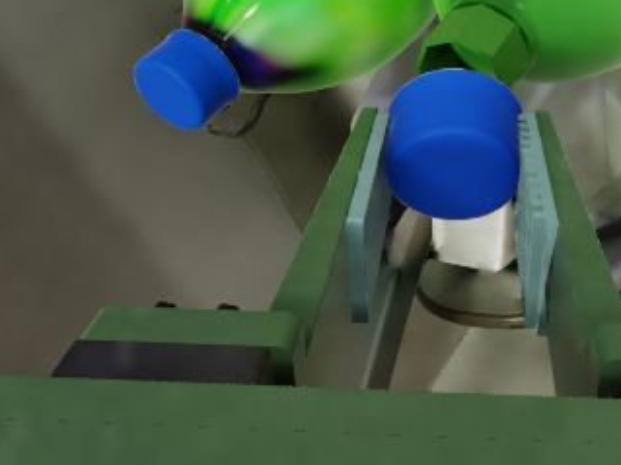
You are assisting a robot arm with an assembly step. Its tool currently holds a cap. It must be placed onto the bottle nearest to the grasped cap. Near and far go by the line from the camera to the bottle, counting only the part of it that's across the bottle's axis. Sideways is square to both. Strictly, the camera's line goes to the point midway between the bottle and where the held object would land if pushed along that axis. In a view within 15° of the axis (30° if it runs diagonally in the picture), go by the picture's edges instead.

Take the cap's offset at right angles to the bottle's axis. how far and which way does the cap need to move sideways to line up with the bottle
5.2 mm left
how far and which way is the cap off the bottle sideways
5.2 mm right
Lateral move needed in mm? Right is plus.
-5.2 mm
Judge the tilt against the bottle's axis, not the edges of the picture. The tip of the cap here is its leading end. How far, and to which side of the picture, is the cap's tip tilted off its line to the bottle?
22° to the left
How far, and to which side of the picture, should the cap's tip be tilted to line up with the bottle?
22° to the right
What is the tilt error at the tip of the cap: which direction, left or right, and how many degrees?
Left, 22°
